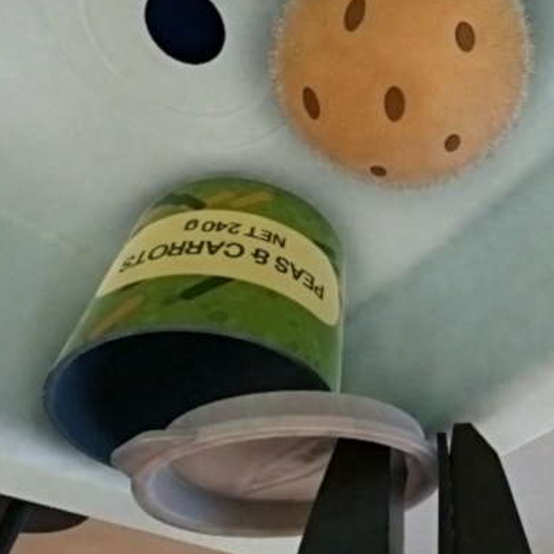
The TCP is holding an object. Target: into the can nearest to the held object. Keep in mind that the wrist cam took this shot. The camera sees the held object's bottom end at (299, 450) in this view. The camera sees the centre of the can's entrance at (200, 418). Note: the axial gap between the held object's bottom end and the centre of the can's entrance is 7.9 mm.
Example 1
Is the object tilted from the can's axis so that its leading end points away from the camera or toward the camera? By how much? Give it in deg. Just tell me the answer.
7° toward
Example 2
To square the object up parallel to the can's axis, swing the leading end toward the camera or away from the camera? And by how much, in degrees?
7° away
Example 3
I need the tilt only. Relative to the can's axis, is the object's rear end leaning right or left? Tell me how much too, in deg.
3° right
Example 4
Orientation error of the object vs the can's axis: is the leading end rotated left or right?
left
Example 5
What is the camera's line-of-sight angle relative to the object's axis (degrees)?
68
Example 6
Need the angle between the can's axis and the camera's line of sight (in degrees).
58
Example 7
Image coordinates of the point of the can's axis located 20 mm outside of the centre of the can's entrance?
(175, 506)
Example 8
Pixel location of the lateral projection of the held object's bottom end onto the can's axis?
(191, 450)
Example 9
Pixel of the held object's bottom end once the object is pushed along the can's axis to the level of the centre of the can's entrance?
(302, 420)
